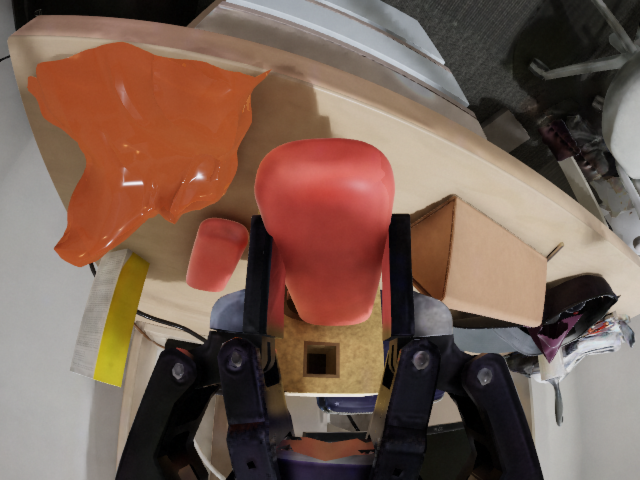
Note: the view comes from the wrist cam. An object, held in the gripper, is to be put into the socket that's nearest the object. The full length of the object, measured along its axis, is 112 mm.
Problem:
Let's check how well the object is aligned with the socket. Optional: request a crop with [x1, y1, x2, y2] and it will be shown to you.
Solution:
[200, 20, 590, 410]
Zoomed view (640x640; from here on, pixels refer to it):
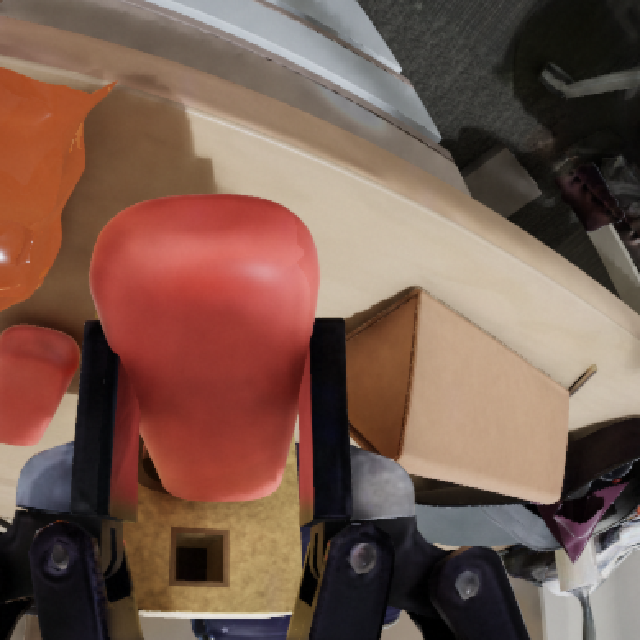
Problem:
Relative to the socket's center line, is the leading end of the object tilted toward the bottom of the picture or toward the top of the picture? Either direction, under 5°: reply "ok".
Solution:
ok
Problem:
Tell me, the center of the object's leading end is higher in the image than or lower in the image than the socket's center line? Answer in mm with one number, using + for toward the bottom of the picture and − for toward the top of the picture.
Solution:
6
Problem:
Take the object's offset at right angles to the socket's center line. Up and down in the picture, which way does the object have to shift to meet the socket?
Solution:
Up
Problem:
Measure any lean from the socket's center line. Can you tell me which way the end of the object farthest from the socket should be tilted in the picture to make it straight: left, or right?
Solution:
Right
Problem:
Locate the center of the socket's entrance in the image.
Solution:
(201, 459)
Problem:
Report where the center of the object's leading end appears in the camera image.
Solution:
(221, 470)
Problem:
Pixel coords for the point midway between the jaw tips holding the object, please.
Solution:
(215, 332)
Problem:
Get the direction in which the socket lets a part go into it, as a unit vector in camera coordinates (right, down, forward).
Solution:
[-0.19, 0.50, 0.84]
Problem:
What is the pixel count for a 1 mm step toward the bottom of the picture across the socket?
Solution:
2.7
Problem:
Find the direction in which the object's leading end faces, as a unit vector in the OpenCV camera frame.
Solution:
[0.07, 0.52, 0.85]
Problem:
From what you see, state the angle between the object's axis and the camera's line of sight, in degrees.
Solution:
19°
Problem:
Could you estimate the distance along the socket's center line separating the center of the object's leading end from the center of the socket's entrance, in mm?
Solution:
7 mm
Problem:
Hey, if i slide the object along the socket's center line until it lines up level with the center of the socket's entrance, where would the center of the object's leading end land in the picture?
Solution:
(216, 476)
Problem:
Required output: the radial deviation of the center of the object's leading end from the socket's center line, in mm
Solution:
8 mm
